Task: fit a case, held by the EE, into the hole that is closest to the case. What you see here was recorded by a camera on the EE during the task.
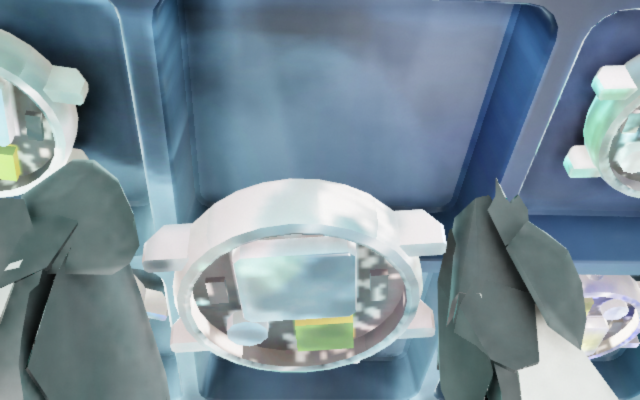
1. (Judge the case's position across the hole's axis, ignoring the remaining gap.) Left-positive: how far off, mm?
8.4 mm
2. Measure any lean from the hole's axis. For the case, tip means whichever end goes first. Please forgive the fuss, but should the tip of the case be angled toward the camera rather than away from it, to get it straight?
Yes
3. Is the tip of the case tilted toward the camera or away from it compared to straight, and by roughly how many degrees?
Away from the camera, 4°
